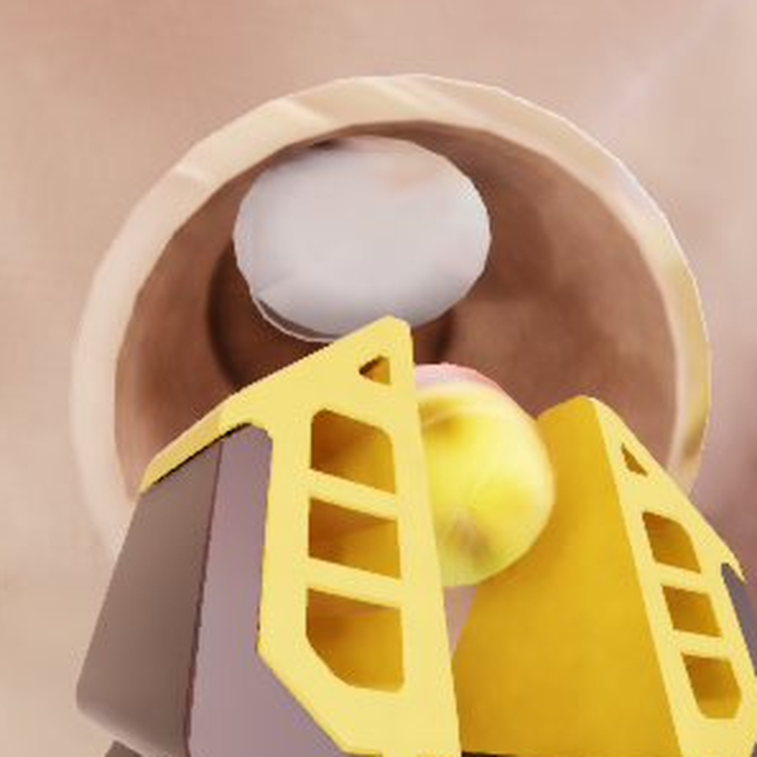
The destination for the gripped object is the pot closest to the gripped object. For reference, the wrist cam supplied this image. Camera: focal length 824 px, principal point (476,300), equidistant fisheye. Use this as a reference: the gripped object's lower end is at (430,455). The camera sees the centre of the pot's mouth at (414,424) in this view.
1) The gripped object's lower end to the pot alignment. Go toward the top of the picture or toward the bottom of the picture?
Down
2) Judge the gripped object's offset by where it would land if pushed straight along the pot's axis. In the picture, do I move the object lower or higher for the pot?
Move it lower in the picture.
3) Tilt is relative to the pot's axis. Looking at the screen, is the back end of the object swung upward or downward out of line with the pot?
downward
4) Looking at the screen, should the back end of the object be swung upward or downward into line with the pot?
upward
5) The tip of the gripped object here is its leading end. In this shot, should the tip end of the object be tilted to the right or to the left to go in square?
It should be tilted to the right.
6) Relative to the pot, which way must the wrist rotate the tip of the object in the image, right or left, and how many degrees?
Right, 3.6 degrees
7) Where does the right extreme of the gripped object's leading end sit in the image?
(521,445)
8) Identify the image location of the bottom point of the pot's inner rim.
(420,678)
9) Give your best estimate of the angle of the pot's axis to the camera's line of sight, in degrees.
18.9 degrees
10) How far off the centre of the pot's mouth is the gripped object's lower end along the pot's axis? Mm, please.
23.3 mm
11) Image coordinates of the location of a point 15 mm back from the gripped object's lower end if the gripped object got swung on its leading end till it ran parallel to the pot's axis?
(453,486)
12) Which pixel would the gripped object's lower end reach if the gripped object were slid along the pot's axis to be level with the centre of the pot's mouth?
(404,418)
